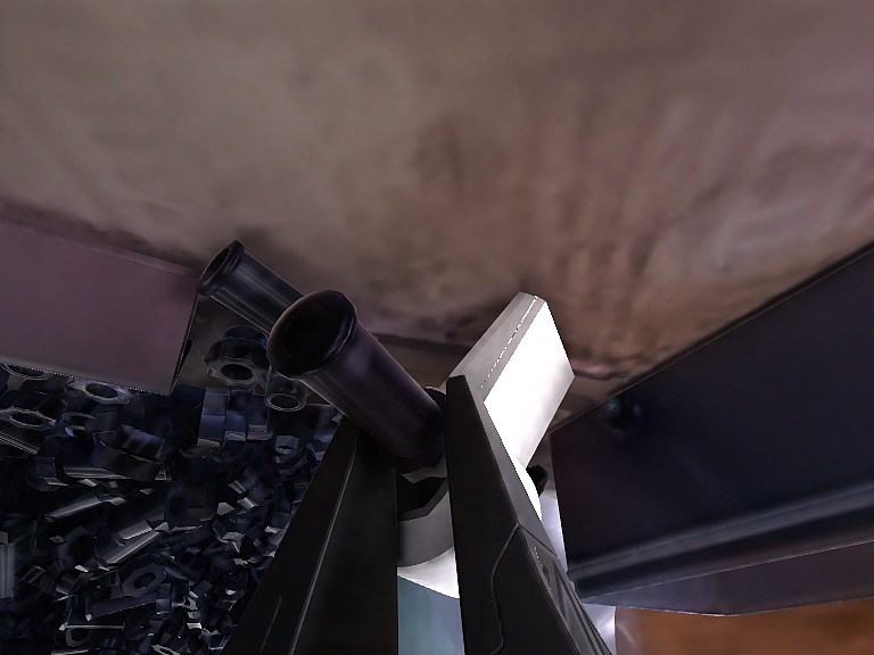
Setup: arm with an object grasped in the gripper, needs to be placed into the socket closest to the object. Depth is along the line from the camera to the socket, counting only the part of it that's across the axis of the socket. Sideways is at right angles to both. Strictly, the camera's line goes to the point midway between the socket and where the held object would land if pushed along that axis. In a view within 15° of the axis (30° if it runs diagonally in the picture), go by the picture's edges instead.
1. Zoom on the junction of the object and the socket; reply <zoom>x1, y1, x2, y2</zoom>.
<zoom>180, 200, 570, 590</zoom>
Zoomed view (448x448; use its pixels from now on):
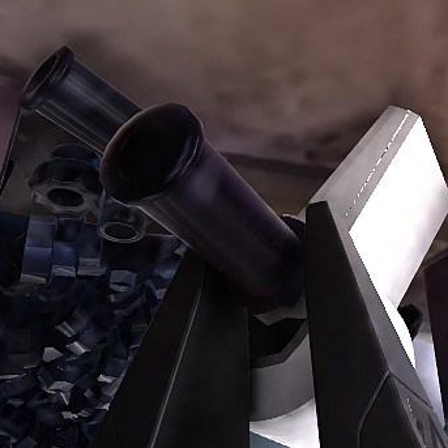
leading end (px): (287, 276)
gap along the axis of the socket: 9 mm
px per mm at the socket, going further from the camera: 4.0
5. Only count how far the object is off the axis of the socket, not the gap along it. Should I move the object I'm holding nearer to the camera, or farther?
I should move it farther.
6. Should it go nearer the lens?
No
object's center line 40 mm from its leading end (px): (170, 170)
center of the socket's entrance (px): (261, 307)
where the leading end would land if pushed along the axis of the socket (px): (304, 293)
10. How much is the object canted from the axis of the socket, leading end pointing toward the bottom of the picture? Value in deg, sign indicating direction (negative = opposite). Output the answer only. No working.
-1
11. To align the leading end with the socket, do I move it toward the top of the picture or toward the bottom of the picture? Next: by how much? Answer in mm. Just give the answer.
down, 8 mm
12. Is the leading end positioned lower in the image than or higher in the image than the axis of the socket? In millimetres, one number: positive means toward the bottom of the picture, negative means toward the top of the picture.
-8
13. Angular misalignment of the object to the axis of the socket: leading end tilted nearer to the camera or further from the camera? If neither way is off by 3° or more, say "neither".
neither
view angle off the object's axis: 34°
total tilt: 1°
